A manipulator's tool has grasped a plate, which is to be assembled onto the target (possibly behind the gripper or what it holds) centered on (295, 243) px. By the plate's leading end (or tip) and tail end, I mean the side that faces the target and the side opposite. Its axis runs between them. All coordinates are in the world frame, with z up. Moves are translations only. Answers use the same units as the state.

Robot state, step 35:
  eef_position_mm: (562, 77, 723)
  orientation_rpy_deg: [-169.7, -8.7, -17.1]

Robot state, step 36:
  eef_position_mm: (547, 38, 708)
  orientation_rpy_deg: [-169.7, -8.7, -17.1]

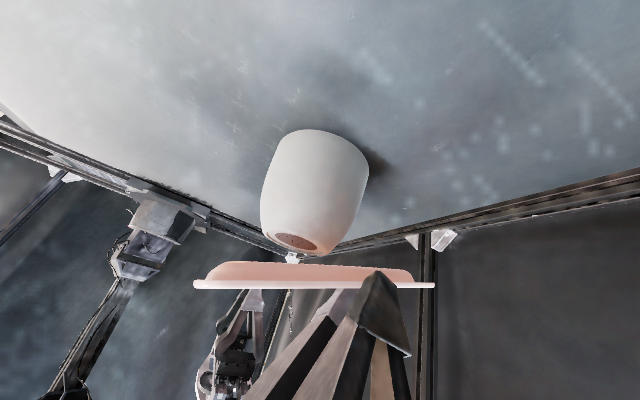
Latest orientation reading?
[-169.7, -8.7, -17.1]
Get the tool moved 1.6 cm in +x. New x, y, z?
(563, 38, 708)
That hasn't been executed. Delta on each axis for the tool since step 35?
(-15, -39, -15)
